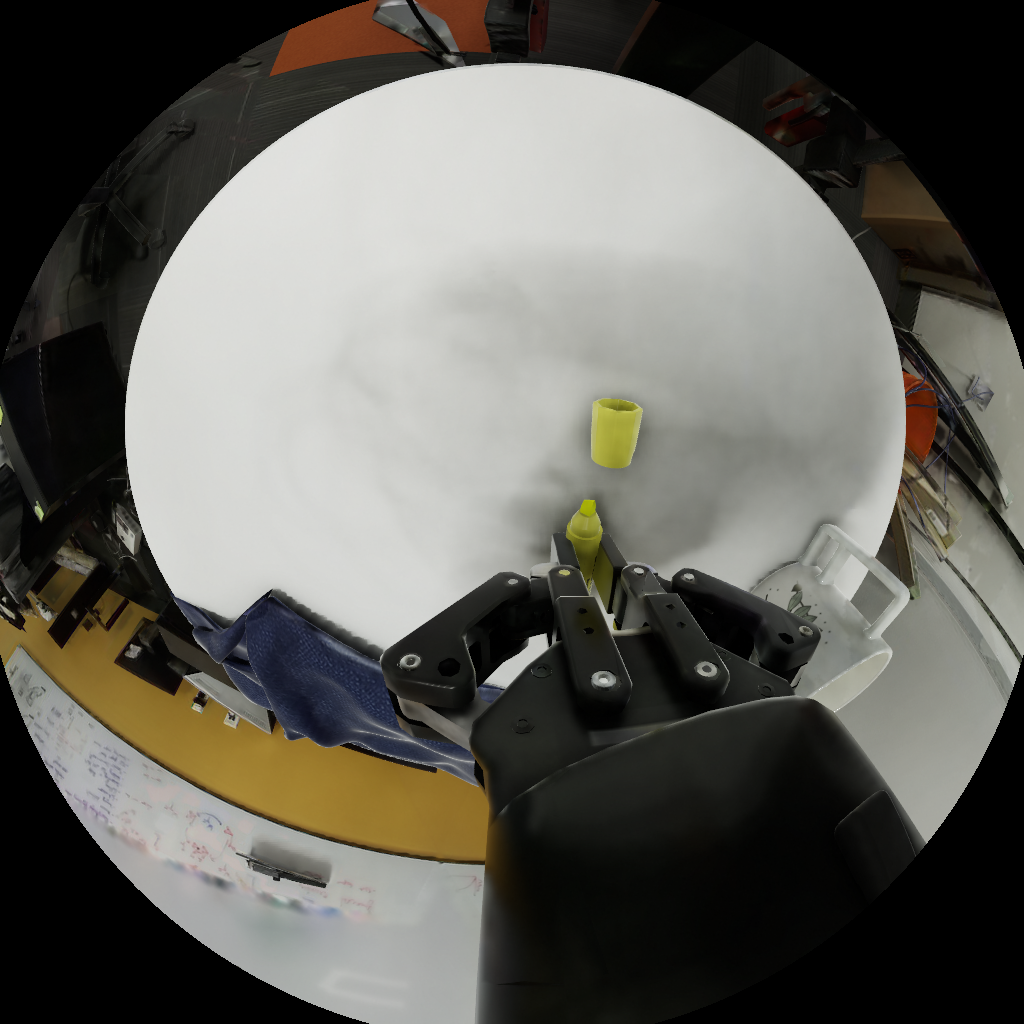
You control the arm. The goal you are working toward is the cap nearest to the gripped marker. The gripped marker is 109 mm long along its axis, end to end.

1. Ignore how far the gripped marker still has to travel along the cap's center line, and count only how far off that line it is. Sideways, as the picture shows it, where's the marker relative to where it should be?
Too far left

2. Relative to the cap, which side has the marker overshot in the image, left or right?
Left

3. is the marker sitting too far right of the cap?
no

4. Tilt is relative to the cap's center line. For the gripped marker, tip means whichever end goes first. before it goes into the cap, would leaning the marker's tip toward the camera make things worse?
yes

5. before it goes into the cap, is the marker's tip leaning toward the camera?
yes

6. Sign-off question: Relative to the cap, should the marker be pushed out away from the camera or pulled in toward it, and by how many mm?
Out away from the camera, 6.0 mm
